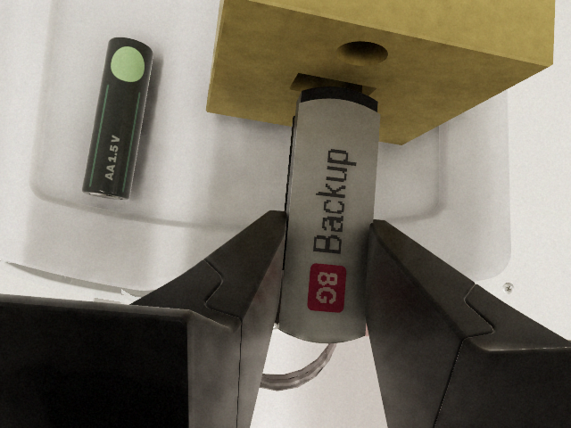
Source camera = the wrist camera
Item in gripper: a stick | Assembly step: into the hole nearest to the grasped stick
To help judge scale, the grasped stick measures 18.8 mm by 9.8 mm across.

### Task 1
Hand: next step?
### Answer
Roll the stick 4° clockwise, as seen from its back end. Move the stick 1.4 mm left and 5.5 mm away from the camera. Then guide it straight in.
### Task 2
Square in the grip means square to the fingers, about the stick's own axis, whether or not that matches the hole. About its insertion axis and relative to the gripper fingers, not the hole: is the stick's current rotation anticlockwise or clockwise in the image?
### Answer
clockwise
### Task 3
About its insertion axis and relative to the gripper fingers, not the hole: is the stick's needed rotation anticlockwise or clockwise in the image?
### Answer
anticlockwise
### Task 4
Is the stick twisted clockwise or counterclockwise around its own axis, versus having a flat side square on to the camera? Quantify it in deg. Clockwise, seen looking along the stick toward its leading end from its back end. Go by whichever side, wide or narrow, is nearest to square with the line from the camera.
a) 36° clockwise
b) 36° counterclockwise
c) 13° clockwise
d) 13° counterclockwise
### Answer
c
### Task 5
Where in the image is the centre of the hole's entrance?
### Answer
[331, 88]
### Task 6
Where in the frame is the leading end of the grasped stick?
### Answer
[337, 93]
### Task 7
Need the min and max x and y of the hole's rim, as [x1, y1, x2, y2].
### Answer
[288, 72, 377, 102]
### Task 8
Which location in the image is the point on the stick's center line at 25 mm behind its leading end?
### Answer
[328, 197]
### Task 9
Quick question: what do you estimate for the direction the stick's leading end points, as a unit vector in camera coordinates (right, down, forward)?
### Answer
[0.09, -0.99, 0.13]
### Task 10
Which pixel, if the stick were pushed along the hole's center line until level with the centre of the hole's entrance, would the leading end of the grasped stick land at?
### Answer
[338, 80]
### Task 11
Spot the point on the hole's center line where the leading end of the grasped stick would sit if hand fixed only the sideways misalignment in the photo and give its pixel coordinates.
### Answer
[330, 101]
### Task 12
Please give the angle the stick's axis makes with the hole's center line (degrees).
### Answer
1
